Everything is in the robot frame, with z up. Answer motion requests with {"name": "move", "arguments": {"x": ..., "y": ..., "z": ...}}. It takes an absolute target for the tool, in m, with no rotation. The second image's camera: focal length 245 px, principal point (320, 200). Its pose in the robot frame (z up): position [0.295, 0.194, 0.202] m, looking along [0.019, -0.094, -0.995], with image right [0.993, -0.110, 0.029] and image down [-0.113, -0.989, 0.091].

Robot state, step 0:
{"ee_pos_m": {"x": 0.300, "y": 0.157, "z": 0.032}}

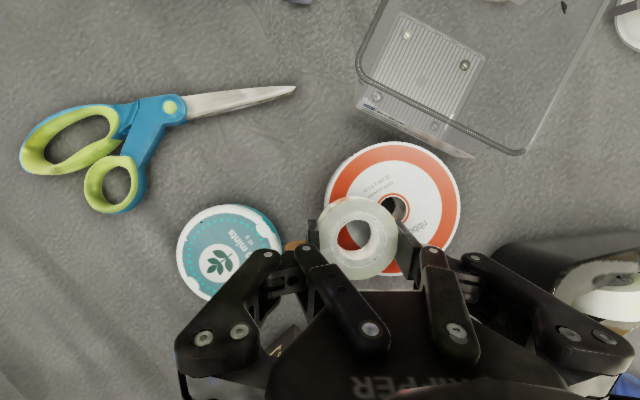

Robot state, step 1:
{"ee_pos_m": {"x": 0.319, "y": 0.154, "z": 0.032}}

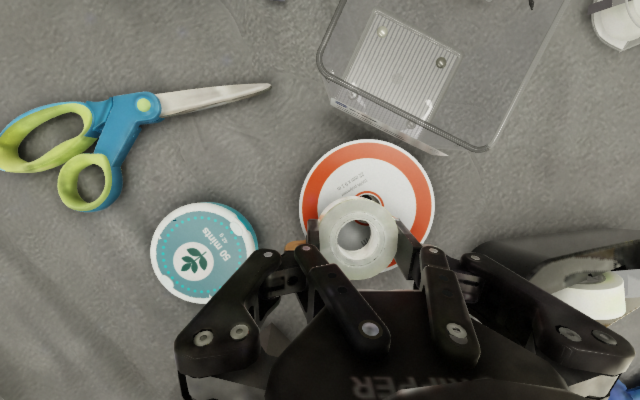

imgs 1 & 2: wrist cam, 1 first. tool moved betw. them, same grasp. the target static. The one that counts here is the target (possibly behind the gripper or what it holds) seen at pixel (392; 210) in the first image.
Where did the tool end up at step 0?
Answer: {"x": 0.300, "y": 0.157, "z": 0.032}
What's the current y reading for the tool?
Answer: 0.154 m
